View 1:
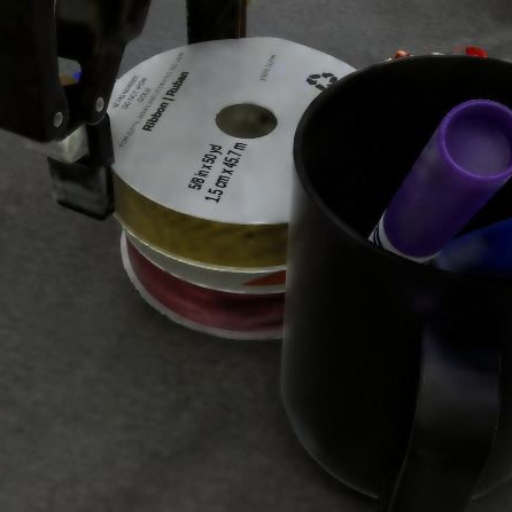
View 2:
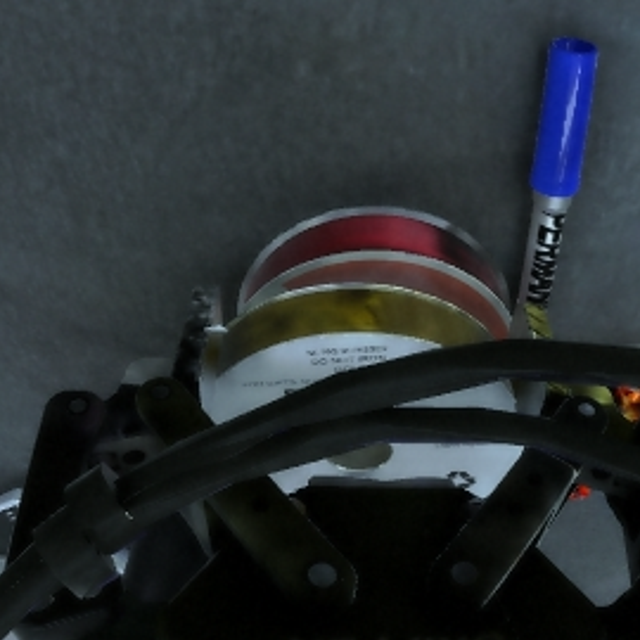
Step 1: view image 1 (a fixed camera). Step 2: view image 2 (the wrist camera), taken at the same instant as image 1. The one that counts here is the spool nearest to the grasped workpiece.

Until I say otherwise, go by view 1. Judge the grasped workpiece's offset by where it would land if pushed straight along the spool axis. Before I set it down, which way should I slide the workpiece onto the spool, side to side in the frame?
Right
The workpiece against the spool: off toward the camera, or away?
toward the camera
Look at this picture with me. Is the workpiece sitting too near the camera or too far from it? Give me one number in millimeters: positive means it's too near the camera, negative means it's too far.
+4.6 mm
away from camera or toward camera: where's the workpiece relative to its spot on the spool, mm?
toward camera, 4.6 mm
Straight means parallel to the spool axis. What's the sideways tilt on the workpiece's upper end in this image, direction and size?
Right, 2°
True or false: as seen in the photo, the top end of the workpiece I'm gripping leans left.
False
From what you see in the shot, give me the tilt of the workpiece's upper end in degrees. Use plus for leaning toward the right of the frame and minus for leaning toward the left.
2°
